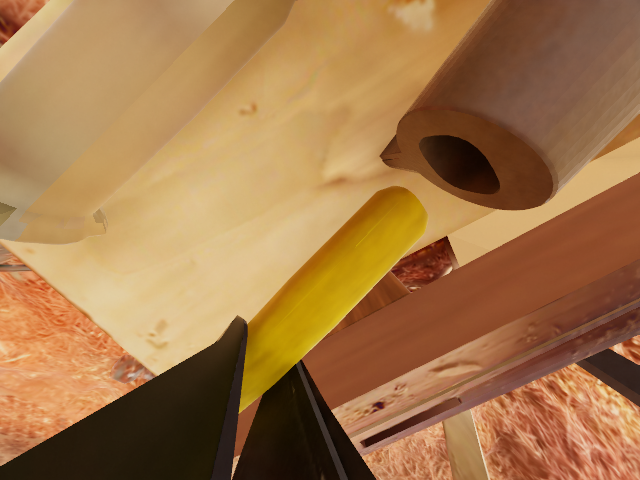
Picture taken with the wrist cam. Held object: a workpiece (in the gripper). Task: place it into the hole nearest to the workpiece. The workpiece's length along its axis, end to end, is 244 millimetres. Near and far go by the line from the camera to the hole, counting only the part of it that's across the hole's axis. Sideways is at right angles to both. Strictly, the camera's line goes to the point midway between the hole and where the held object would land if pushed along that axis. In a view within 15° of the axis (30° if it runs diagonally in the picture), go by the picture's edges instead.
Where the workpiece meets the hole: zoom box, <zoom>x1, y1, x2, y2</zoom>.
<zoom>180, 60, 570, 450</zoom>
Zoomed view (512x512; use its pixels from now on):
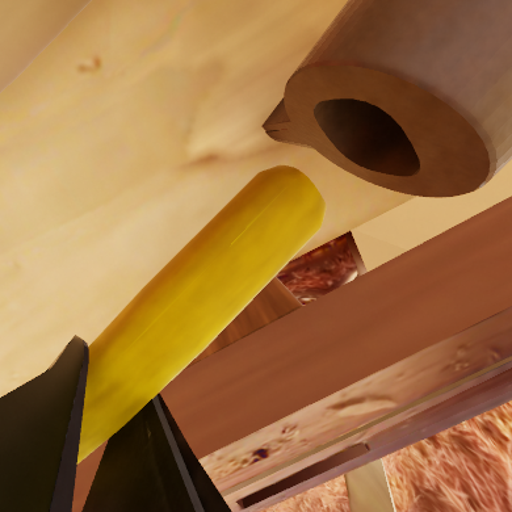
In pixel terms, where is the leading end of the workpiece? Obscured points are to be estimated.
[303, 185]
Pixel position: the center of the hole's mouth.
[362, 140]
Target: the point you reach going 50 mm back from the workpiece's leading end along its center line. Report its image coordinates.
[181, 309]
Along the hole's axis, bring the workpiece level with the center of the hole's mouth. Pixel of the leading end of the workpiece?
[336, 146]
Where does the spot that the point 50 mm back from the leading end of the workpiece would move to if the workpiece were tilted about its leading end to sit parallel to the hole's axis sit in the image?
[195, 312]
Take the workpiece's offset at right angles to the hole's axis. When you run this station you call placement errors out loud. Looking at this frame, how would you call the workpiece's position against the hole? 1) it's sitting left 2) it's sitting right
1
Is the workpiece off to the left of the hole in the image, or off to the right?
It's off to the left.
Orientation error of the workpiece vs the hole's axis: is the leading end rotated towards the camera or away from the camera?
Away
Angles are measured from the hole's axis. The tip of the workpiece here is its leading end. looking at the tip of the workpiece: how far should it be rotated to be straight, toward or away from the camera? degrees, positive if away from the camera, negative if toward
-8°
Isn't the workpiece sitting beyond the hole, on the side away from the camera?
Yes
